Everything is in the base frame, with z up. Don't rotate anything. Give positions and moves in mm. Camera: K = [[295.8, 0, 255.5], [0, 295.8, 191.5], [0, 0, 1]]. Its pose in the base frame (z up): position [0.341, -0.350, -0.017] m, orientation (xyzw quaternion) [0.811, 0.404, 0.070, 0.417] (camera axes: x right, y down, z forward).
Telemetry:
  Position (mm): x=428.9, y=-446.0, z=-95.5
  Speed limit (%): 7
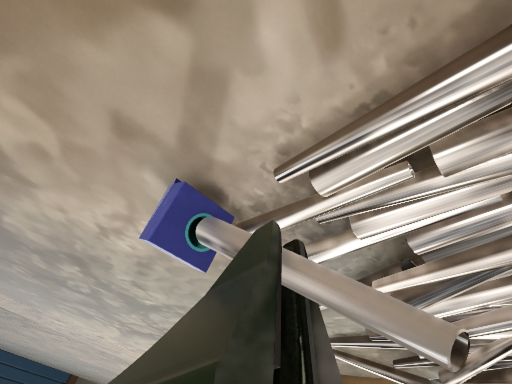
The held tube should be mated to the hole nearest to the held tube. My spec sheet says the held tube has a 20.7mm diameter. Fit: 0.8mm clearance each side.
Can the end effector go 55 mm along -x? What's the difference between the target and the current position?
x=-55.0, y=0.0, z=0.0
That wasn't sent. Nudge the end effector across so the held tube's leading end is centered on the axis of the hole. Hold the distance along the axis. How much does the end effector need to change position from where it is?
x=-2.5, y=-0.9, z=2.6
